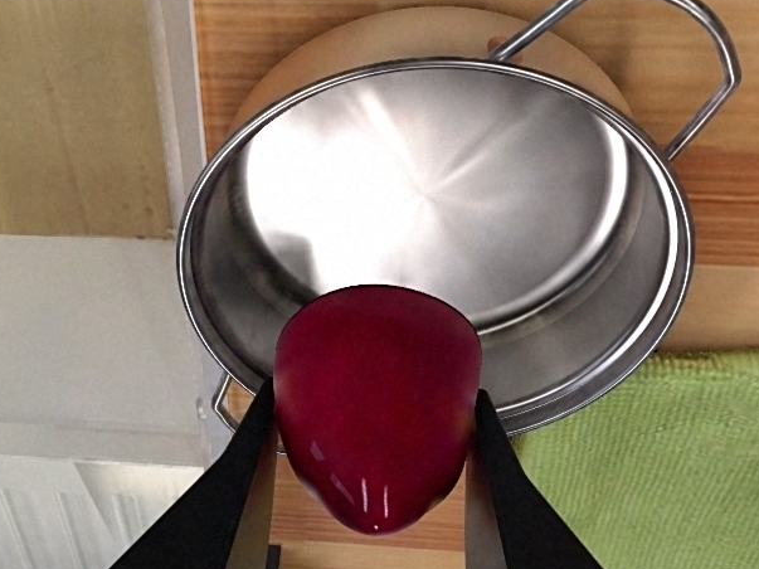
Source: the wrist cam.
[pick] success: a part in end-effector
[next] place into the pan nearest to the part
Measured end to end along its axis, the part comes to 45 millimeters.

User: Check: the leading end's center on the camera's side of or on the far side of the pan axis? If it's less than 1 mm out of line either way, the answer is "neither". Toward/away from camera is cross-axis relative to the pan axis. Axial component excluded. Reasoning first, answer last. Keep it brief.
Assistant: Leading end at [377, 360], pan at [423, 289]
Gap along the axis ≈ 2.3 mm
Pushed straight in, it lands at [377, 352]
Its miss has a component of 63.8 px away from the camera
Scale that way ≈ 3.55 px/mm
Offset = 63.8 / 3.55 = 18.0 mm
Answer: far side

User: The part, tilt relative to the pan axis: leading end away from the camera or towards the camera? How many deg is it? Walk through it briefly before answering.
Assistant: If it were straight, the part would be seen about 46° from end-on
It's seen about 42° from end-on
Its tail end leans 46 - 42 = 4° towards the camera, so its leading end points away from the camera
Answer: 4 degrees away

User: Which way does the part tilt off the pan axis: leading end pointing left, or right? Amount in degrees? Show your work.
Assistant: Leading end at [377, 360]
30 mm back along its center line: [372, 469]
If it were straight, that would be at [373, 476]
The difference has a component of 0.9 px left
At about 5.41 px/mm, that's 0.9 / 5.41 = 0.2 mm
Its tail end leans asin(0.2 / 30) = 0° that way
Answer: 0 degrees
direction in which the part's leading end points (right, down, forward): [0.13, -0.66, 0.74]
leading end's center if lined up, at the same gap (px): [423, 297]
